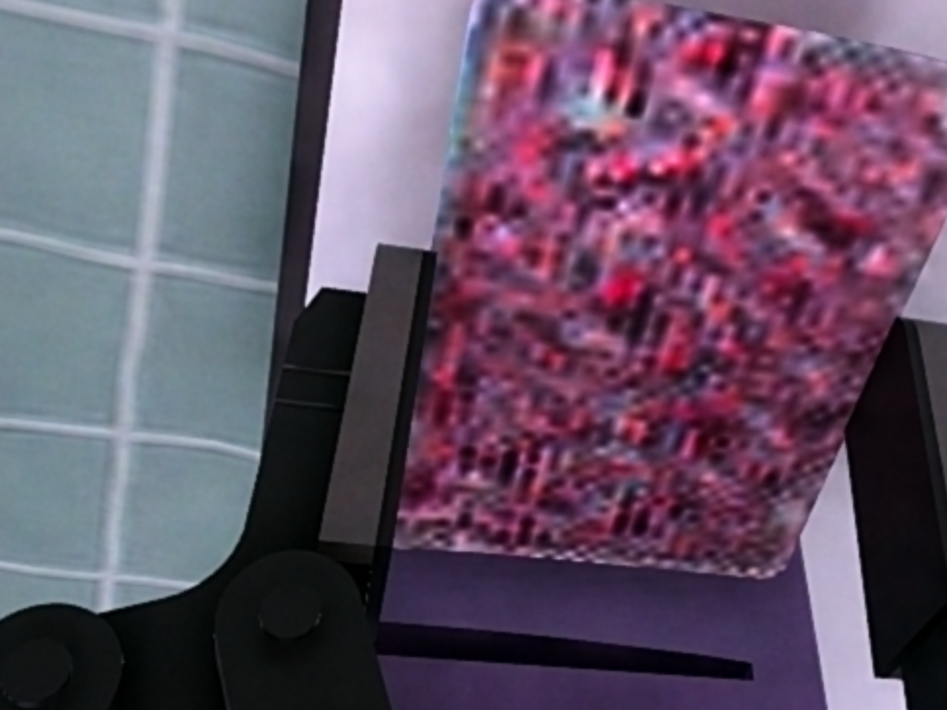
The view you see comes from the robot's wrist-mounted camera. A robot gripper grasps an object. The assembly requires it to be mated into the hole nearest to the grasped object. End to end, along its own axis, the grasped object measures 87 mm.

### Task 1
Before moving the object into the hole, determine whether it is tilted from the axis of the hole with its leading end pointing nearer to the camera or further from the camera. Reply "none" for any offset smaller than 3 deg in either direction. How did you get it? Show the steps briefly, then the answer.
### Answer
If it were straight, the object would be seen about 35° from end-on
It's seen about 39° from end-on
Its rear end leans 39 - 35 = 4° further from the camera, so its leading end points nearer to the camera
Answer: nearer
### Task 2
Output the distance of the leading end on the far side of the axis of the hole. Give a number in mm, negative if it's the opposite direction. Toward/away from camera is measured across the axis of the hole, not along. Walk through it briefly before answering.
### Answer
Leading end at [588, 560], hole at [556, 650]
Gap along the axis ≈ 18.7 mm
Pushed straight in, it lands at [562, 632]
Its miss has a component of 19.3 px further from the camera
Scale that way ≈ 6.13 px/mm
Offset = 19.3 / 6.13 = 3.1 mm
Answer: 3.1
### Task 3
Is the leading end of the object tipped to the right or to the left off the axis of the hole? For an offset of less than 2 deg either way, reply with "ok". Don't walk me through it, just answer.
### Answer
ok
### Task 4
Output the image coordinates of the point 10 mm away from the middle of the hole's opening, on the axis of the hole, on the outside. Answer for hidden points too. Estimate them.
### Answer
[569, 613]
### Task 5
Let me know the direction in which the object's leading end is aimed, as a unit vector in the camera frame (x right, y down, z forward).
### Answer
[-0.25, 0.81, 0.54]
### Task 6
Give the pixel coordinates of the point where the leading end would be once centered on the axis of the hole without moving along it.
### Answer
[581, 579]
